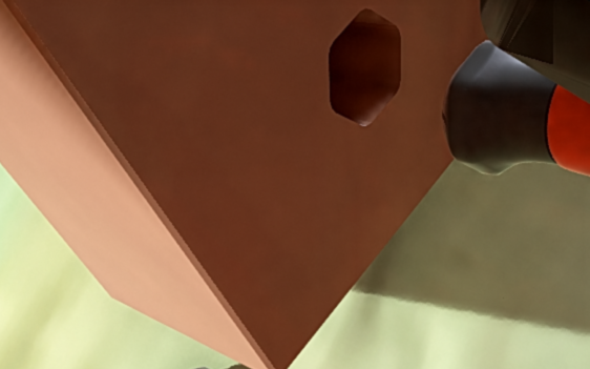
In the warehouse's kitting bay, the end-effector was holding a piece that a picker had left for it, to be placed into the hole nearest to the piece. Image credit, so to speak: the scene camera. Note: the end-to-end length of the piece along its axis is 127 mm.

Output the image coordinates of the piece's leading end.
(466, 106)
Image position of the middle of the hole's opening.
(366, 68)
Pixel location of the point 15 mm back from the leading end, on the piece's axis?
(575, 116)
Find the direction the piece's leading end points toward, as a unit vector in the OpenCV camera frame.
[-0.66, -0.19, 0.73]
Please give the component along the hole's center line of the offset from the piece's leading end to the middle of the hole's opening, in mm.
28.8 mm
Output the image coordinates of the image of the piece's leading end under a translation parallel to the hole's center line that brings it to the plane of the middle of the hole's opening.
(309, 80)
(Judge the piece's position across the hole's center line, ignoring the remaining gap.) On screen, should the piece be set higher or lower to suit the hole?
higher
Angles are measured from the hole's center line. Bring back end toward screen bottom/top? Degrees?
Toward screen bottom, 4°
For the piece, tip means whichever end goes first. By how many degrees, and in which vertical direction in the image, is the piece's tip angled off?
4° down
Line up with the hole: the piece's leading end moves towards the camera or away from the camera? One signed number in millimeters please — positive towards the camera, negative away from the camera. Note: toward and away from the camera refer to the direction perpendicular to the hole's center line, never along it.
-12.5
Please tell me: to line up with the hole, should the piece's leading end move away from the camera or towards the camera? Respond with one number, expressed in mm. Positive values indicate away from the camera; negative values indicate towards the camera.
+12.5
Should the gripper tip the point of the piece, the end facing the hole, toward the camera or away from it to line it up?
Away from it
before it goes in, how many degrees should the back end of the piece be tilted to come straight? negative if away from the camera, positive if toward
+2°
